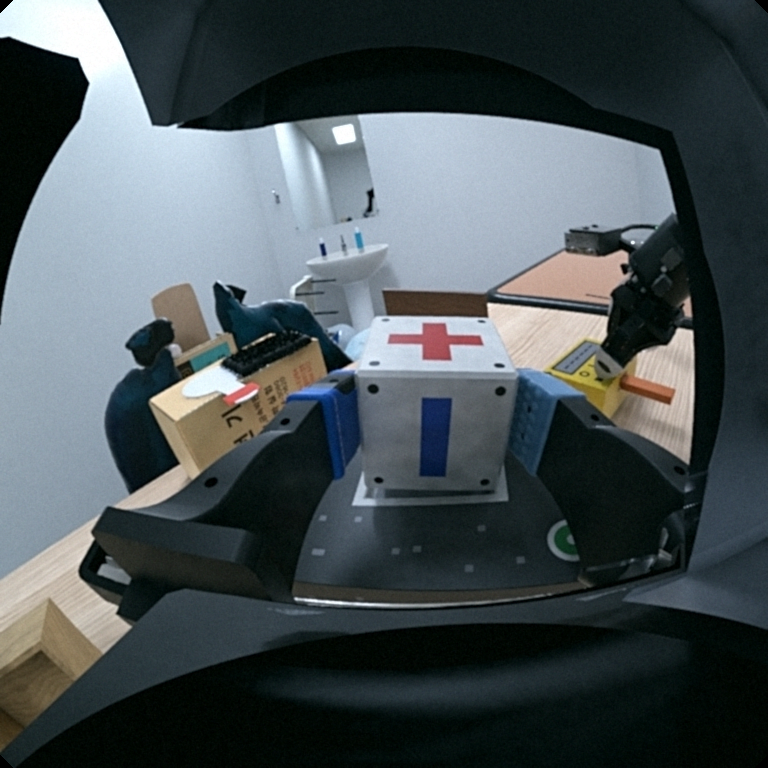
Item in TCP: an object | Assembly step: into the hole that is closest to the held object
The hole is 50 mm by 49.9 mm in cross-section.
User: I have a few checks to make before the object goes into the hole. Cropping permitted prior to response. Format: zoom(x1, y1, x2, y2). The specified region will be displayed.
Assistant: zoom(230, 330, 510, 610)
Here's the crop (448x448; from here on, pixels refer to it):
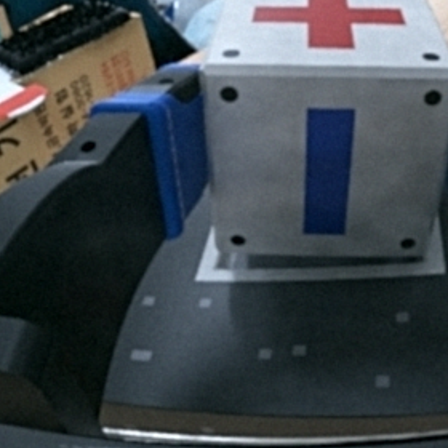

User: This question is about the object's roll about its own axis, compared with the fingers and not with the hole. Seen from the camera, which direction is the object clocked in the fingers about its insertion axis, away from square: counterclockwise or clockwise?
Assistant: clockwise

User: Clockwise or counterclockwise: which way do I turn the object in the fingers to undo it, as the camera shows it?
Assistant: counterclockwise

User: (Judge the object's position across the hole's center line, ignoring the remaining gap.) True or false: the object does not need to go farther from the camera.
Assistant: False

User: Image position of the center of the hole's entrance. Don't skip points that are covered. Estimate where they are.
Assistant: [324, 198]

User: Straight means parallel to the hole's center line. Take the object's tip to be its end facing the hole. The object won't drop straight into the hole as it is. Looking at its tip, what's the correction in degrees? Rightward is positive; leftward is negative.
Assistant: +9°

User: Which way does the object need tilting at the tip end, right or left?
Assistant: Right

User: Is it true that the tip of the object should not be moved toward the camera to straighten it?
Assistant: No

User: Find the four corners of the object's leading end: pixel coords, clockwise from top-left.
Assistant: [237, 134], [403, 137], [428, 260], [214, 256]

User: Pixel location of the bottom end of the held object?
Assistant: [321, 191]

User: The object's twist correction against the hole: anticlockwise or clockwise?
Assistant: The twist correction is clockwise.

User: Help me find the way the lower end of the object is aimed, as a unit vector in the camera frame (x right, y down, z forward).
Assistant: [0.03, 0.86, 0.50]

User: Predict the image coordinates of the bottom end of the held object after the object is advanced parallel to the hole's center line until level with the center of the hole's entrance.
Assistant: [324, 208]

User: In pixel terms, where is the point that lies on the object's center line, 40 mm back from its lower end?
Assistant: [327, 48]
